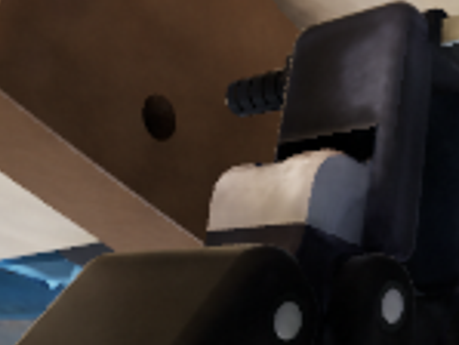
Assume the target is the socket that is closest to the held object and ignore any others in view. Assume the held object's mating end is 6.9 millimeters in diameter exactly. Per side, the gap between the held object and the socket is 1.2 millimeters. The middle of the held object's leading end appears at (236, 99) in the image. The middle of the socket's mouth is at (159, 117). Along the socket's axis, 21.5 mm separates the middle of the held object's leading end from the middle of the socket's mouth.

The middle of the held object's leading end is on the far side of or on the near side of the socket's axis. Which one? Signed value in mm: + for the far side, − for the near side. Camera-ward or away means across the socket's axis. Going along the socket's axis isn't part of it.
-3.0
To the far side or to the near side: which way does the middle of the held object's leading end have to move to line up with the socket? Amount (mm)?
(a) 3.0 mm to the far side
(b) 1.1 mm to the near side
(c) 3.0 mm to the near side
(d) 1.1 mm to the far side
a
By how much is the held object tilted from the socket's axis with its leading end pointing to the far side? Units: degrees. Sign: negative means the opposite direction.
4.2
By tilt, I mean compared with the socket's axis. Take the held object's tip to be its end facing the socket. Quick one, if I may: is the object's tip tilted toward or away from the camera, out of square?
Away
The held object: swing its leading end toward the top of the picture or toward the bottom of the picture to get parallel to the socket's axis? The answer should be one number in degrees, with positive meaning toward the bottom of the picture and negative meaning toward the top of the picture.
0.2
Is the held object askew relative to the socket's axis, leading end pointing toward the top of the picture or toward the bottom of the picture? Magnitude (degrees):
up, 0.2 deg
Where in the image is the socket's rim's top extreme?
(154, 93)
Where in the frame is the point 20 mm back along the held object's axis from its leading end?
(328, 79)
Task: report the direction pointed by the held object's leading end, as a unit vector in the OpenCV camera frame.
[-0.82, 0.20, 0.54]
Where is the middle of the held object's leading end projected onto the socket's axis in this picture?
(247, 98)
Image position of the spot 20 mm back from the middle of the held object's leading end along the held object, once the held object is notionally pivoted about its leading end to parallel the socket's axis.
(333, 77)
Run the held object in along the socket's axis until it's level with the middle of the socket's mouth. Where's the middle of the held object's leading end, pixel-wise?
(148, 118)
